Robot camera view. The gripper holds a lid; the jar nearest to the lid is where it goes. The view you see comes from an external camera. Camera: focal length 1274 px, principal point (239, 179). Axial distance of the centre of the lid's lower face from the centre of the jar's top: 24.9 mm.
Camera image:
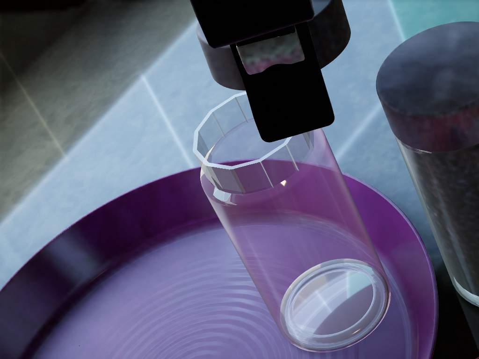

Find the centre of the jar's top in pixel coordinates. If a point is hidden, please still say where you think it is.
(247, 126)
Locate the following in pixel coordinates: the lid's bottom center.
(280, 51)
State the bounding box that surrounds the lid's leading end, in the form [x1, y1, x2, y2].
[211, 13, 351, 90]
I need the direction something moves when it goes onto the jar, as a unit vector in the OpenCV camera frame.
[0.36, 0.69, 0.63]
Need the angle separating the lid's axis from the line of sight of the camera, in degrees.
64
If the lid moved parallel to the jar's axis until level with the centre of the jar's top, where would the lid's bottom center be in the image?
(307, 112)
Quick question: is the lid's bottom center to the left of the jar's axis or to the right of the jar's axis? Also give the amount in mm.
19 mm right
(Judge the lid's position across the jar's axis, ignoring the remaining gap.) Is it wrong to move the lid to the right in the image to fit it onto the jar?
Yes
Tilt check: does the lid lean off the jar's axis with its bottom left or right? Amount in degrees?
5° left
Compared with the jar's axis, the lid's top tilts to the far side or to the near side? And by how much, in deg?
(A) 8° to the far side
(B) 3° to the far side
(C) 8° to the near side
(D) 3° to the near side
A
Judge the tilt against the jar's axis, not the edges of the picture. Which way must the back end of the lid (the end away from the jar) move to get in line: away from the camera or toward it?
Toward it
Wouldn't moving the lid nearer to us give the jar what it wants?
No
